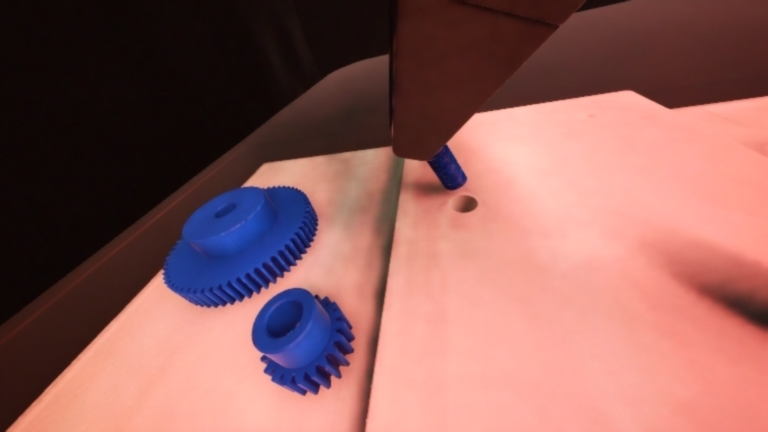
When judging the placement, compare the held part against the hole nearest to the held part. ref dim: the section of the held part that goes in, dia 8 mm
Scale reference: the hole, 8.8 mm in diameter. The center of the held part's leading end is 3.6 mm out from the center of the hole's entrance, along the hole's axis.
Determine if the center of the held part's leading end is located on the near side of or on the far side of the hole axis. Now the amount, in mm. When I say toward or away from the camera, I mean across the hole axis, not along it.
far side, 7.0 mm
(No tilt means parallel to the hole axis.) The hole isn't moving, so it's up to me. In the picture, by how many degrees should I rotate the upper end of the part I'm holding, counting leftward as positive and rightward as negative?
-24°
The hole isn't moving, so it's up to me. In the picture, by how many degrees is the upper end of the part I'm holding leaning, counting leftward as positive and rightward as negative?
24°
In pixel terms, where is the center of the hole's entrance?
(463, 203)
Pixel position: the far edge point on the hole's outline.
(463, 194)
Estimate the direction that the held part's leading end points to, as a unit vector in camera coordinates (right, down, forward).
[0.60, 0.60, 0.53]
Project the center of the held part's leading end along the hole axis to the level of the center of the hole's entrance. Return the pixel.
(455, 190)
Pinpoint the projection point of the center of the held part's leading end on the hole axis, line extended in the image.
(463, 194)
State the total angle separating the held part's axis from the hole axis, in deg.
25°
